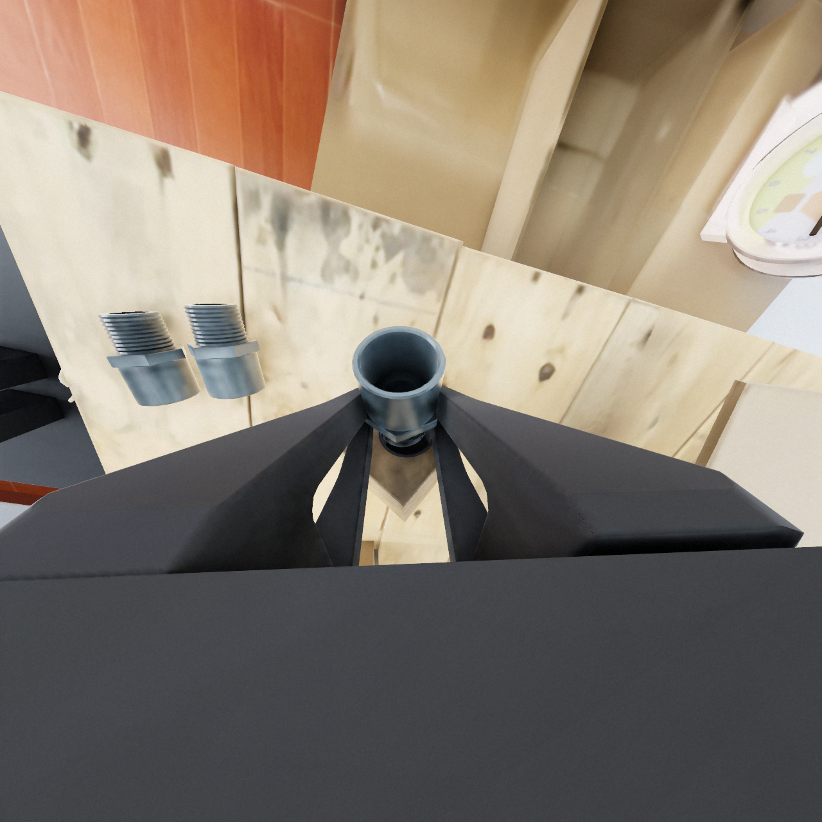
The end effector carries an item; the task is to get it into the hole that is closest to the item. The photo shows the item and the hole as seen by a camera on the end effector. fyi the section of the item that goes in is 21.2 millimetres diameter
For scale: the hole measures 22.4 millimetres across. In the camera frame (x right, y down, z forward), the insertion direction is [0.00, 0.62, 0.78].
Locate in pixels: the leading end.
(402, 424)
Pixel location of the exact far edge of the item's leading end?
(402, 403)
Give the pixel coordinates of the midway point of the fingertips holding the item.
(401, 398)
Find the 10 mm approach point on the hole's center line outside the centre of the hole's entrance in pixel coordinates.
(406, 418)
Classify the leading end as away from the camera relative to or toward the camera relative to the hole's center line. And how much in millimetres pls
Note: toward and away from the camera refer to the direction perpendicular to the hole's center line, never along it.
away, 0.1 mm
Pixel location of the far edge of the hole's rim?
(406, 412)
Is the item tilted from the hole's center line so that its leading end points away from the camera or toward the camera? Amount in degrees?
away, 10 degrees
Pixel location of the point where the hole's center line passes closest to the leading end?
(406, 424)
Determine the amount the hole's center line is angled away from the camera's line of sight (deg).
34 degrees
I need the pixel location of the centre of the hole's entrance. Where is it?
(407, 432)
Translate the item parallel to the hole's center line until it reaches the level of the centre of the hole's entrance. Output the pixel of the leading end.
(403, 431)
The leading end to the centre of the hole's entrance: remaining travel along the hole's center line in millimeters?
5.4 mm
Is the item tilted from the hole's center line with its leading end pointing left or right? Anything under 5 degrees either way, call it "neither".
neither
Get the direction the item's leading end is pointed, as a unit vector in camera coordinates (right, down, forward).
[-0.01, 0.48, 0.88]
